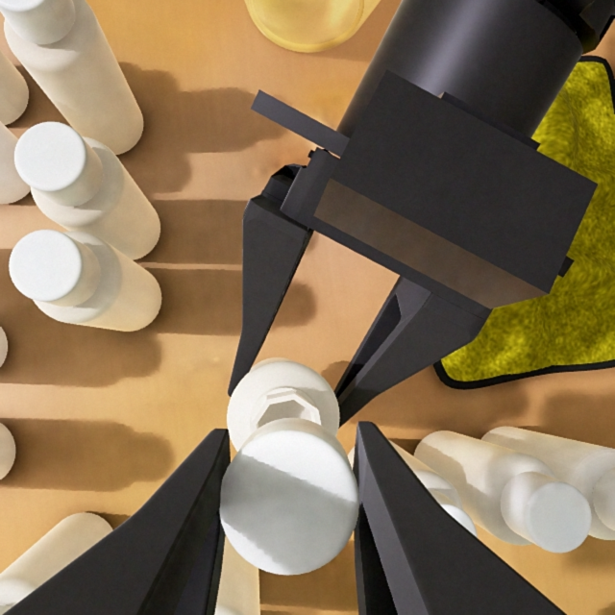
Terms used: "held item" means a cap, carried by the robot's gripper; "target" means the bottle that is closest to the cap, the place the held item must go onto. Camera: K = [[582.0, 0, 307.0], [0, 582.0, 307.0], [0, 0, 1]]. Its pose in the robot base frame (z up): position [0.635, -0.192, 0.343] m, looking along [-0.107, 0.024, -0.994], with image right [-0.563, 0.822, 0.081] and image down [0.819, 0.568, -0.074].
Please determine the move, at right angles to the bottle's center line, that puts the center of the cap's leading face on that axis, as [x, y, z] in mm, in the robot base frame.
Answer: [-4.6, -2.4, 0.0]
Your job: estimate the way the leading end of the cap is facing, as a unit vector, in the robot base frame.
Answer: [-0.03, 0.08, -1.00]
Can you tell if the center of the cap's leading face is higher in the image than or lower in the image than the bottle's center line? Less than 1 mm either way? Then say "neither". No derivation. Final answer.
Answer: lower
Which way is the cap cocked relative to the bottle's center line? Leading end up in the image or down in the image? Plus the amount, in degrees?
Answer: down, 1°
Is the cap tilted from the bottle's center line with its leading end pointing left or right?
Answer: right
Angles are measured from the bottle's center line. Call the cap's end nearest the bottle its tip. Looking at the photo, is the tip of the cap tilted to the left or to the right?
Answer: To the right.
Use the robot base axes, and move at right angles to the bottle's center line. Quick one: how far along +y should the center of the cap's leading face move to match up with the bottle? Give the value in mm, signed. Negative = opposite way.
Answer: -2.4
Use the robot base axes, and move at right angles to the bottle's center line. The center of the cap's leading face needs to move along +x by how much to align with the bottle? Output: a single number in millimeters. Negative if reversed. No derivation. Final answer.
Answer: -4.6
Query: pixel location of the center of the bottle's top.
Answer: (287,430)
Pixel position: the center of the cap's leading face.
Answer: (292,477)
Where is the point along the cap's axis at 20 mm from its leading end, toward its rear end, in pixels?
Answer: (289,499)
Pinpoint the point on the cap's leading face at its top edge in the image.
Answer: (292,417)
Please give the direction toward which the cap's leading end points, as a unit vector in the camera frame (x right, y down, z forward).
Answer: [0.00, 0.10, 1.00]
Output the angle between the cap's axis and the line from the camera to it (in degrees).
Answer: 11°
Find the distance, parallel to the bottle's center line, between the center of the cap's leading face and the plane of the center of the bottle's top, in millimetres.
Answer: Hard to tell when looking along the axis: probably 25 to 42 mm. A side view would settle it.
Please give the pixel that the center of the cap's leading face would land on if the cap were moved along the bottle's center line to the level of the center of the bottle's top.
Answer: (285,450)
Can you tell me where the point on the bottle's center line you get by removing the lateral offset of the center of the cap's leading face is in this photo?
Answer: (295,452)
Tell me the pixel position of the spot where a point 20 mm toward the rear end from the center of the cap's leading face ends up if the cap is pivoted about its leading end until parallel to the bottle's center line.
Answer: (298,502)
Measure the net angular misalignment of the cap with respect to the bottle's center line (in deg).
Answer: 5°
